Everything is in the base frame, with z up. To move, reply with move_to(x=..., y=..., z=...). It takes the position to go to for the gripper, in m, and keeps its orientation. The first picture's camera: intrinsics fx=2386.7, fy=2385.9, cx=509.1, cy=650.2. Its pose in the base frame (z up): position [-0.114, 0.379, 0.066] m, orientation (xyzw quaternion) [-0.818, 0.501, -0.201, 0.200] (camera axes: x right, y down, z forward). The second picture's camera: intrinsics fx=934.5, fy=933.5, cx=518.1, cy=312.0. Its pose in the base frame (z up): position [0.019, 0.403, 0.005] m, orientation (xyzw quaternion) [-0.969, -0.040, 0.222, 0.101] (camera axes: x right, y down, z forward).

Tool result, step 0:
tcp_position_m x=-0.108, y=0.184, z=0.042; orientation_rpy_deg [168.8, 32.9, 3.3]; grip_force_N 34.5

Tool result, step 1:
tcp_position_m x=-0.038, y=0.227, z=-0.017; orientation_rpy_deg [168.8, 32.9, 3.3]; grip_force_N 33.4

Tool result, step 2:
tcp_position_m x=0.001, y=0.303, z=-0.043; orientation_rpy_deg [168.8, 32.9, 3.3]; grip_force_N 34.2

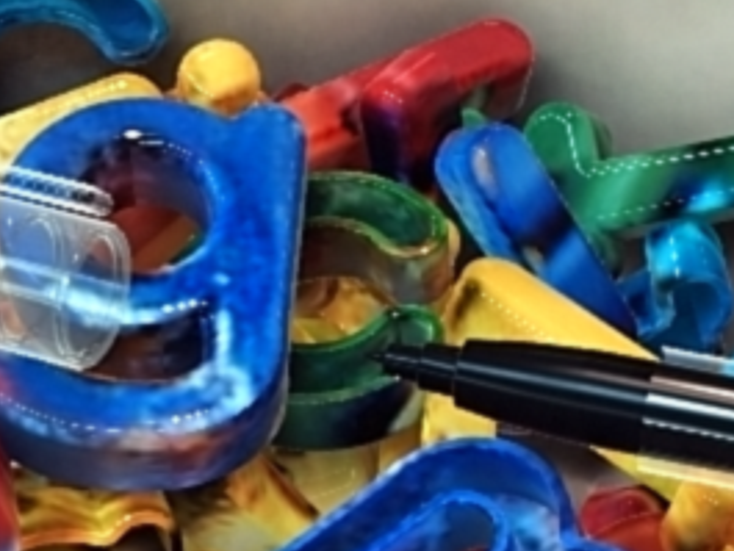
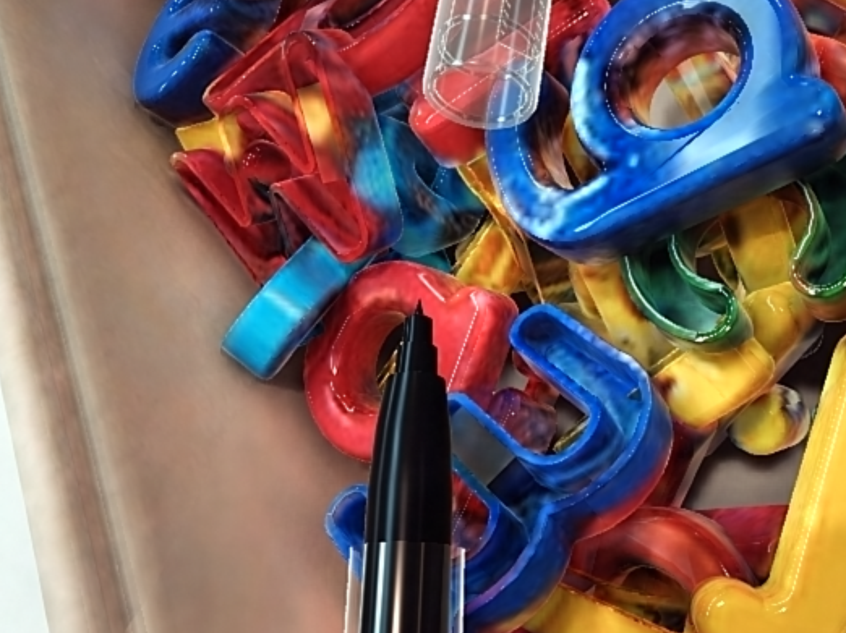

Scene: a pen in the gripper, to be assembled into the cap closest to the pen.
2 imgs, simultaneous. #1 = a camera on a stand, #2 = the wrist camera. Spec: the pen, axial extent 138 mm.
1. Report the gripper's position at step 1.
x=-0.038, y=0.227, z=-0.017
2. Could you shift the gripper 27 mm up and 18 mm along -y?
move_to(x=0.001, y=0.285, z=-0.016)
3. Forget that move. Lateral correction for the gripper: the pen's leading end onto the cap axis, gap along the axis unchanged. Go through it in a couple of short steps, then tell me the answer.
Now at x=0.001, y=0.303, z=-0.043
Move by x=0.001, y=0.000, z=-0.002
x: 0.001 + 0.001 = 0.002
y: 0.303 + 0.000 = 0.303
z: -0.043 - 0.002 = -0.045
=> move_to(x=0.002, y=0.303, z=-0.045)
